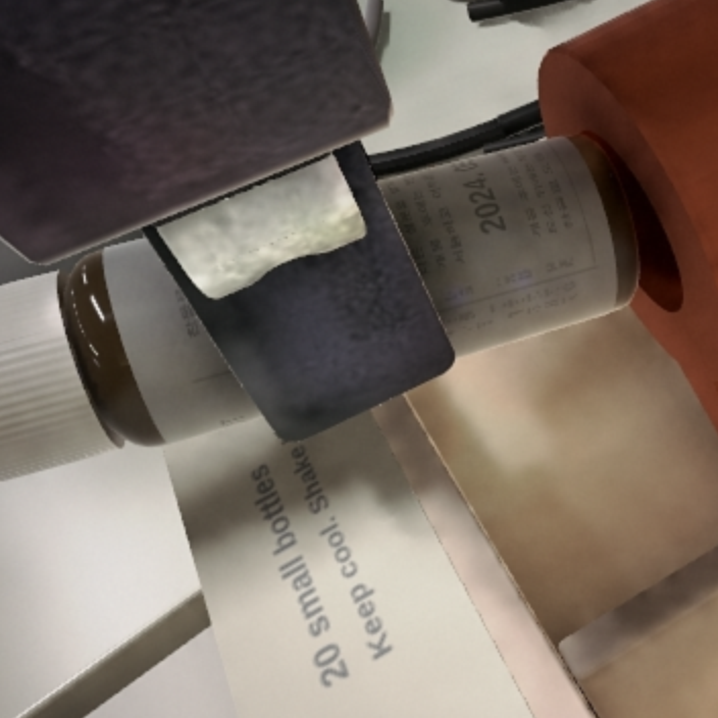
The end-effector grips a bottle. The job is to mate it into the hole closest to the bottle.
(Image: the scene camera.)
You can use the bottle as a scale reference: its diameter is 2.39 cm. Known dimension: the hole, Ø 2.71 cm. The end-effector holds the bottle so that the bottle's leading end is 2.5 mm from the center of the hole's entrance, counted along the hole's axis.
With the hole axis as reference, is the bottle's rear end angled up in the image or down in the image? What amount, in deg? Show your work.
Leading end at [608, 219]
50 mm back along its center line: [220, 324]
If it were straight, that would be at [257, 405]
The difference has a component of 88.4 px up in the image
At about 8.42 px/mm, that's 88.4 / 8.42 = 10.5 mm
Its rear end leans asin(10.5 / 50) = 12° that way, so its leading end points down in the image
=> Up, 12°

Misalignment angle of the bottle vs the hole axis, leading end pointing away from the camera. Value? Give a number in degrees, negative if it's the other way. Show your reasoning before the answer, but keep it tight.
If it were straight, the bottle would be seen about 75° from end-on
It's seen about 73° from end-on
Its rear end leans 75 - 73 = 2° closer to the camera, so its leading end points farther from the camera
=> 2

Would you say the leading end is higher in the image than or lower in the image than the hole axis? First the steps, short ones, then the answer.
Leading end at [608, 219], hole at [628, 223]
Gap along the axis ≈ 2.5 mm
Pushed straight in, it lands at [624, 210]
Its miss has a component of 13.1 px up in the image
Scale that way ≈ 7.54 px/mm
Offset = 13.1 / 7.54 = 1.7 mm
=> Higher

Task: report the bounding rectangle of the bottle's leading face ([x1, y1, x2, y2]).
[575, 132, 643, 304]

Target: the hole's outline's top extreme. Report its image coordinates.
[580, 132]

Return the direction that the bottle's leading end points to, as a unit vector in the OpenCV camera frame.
[0.91, -0.29, 0.29]

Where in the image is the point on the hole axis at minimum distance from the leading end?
[612, 232]
